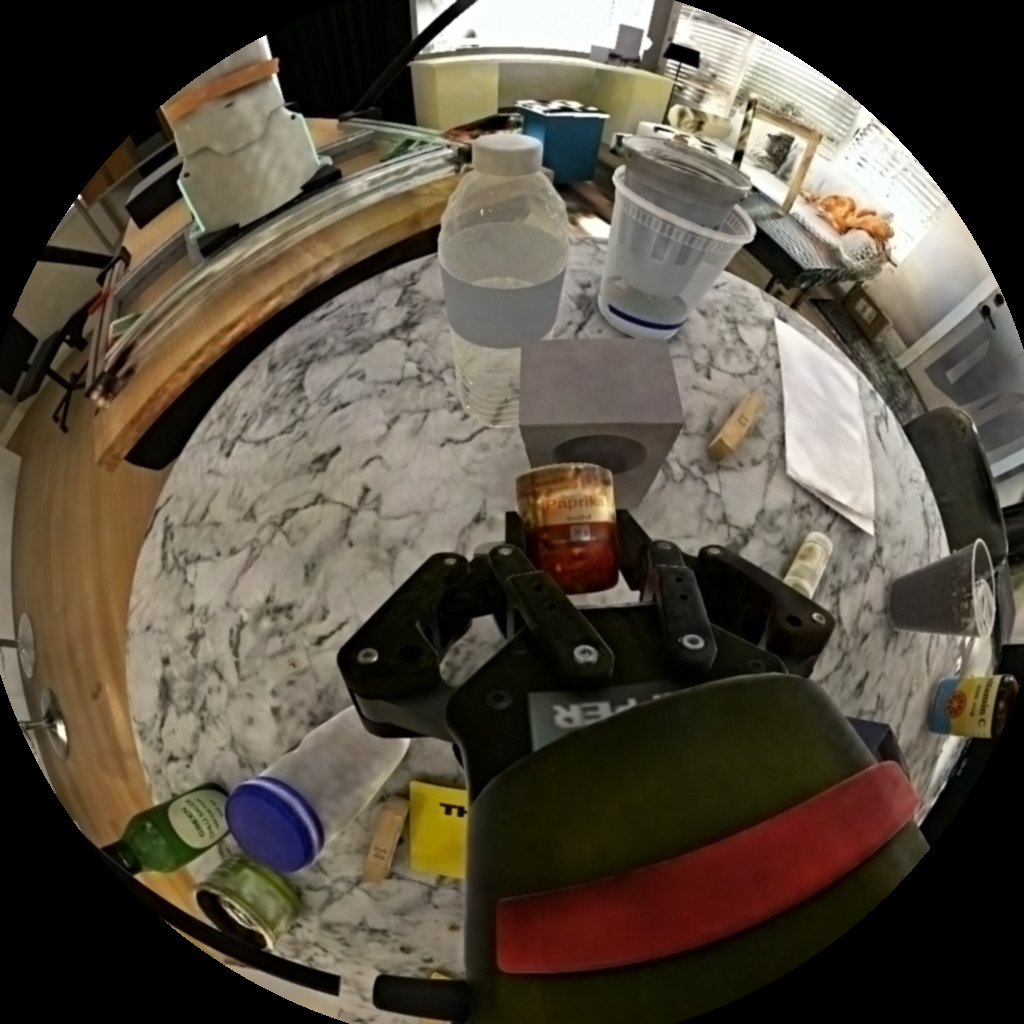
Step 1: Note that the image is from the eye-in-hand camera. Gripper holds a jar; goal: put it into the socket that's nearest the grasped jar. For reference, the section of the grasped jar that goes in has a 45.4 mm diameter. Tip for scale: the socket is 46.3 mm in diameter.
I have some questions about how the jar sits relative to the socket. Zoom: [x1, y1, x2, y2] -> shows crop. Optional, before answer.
[450, 300, 730, 580]
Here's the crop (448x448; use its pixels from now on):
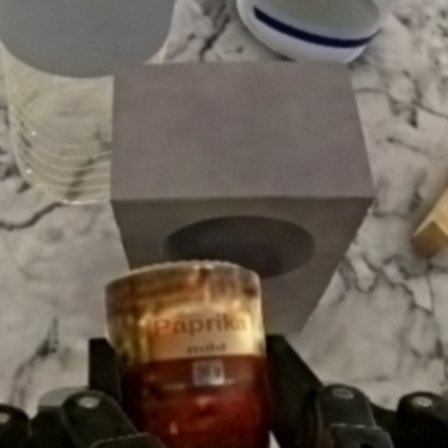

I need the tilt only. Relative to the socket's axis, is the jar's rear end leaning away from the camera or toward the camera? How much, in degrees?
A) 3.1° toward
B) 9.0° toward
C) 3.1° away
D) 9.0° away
D

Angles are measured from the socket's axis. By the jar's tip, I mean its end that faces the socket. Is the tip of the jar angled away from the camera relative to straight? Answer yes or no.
no

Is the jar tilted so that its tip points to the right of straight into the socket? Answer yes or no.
no

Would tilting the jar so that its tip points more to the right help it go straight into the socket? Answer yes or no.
yes

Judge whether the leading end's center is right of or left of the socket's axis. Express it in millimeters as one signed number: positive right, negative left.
-17.4

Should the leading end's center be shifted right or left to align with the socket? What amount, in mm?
right, 17.4 mm
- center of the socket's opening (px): (238, 252)
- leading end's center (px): (180, 275)
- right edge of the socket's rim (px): (316, 251)
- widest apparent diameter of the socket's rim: 157 px
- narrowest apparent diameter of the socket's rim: 65 px
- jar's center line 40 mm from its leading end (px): (192, 414)
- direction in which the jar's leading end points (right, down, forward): [-0.07, -0.99, 0.13]
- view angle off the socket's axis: 65.9°
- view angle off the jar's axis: 76.7°
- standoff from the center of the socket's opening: 7.2 mm
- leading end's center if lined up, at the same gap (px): (239, 274)
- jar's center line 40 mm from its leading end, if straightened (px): (180, 412)
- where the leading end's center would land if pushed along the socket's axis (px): (179, 252)
